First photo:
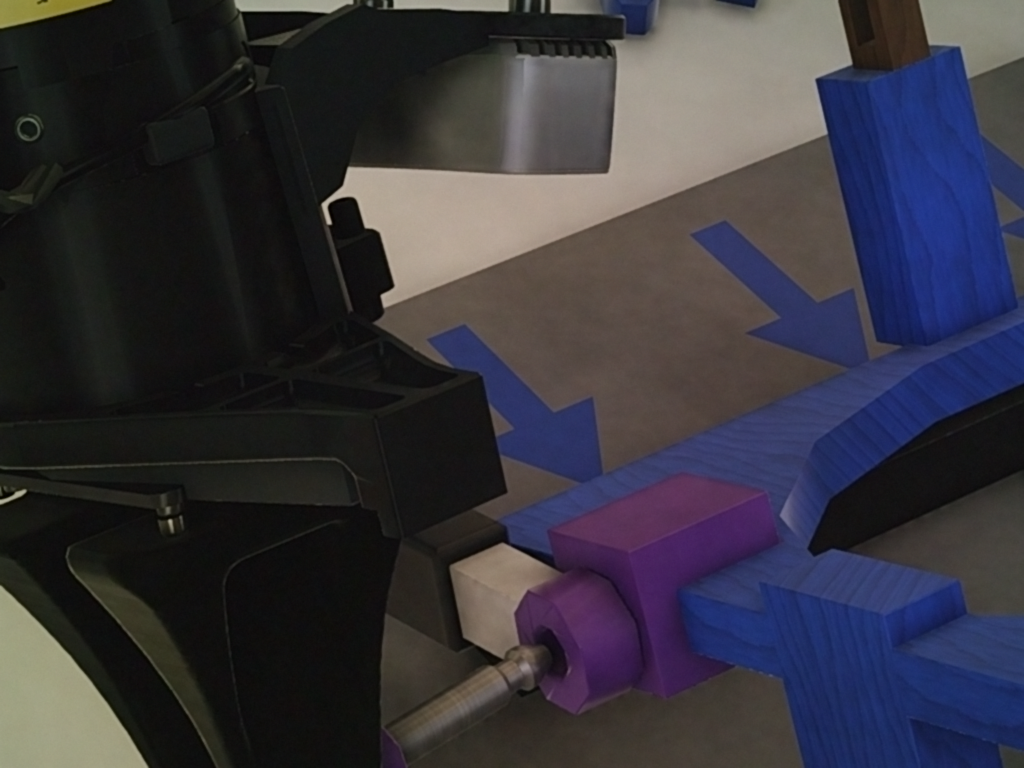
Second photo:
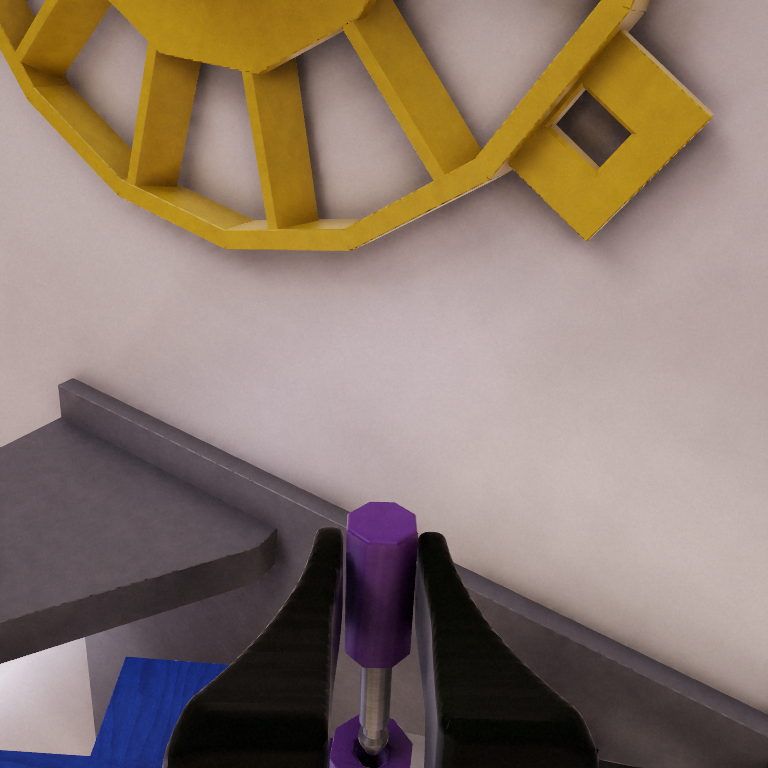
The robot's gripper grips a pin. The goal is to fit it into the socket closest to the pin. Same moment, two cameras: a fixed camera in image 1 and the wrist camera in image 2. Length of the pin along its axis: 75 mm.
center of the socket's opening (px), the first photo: [551, 652]
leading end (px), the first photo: [545, 653]
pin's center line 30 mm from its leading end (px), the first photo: [414, 734]
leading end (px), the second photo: [372, 749]
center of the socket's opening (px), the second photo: [372, 751]
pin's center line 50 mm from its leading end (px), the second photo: [378, 606]
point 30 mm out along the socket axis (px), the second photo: [386, 676]
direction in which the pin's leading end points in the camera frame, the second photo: [-0.04, 0.90, 0.43]
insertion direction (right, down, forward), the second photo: [-0.13, 0.87, 0.48]
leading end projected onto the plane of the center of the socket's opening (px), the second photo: [372, 751]
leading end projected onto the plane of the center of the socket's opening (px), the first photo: [550, 651]
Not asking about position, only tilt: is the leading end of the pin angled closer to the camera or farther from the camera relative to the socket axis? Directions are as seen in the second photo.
closer
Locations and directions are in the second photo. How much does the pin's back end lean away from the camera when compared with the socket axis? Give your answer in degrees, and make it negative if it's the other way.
2.4
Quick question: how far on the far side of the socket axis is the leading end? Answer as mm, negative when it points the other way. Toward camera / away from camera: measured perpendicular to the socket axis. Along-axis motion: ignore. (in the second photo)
-0.1
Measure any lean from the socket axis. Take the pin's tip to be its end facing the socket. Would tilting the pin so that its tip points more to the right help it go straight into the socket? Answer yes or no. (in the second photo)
no
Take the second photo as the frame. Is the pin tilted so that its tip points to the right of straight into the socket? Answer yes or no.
yes
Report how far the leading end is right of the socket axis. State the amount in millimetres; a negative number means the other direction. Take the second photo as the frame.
0.1
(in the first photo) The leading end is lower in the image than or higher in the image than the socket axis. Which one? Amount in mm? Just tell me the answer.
higher, 0.2 mm
